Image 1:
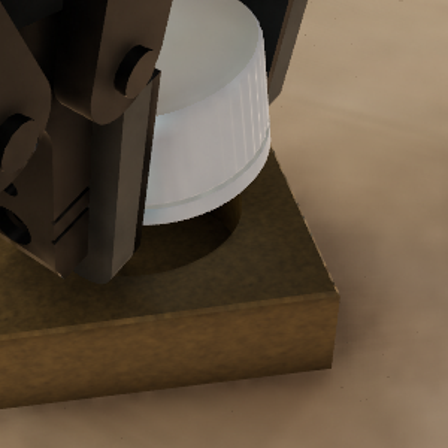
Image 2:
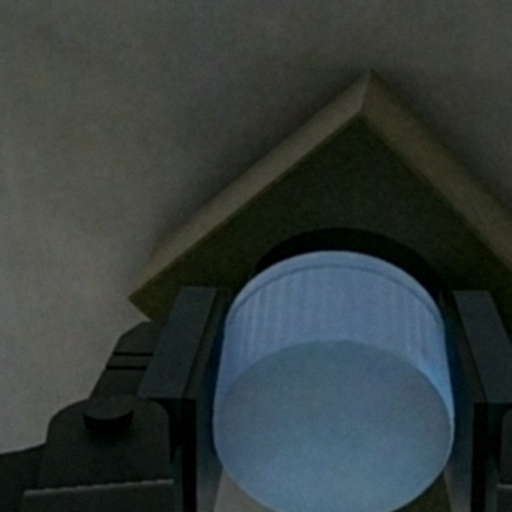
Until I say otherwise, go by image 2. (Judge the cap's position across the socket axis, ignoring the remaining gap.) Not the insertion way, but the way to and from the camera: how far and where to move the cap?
5 mm farther from the camera

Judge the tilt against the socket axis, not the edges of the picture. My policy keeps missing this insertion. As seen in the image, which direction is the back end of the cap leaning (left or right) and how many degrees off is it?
Right, 8 degrees

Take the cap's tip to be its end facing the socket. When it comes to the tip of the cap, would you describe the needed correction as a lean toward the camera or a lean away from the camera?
Toward

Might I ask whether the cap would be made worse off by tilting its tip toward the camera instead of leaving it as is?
No

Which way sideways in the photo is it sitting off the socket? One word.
left
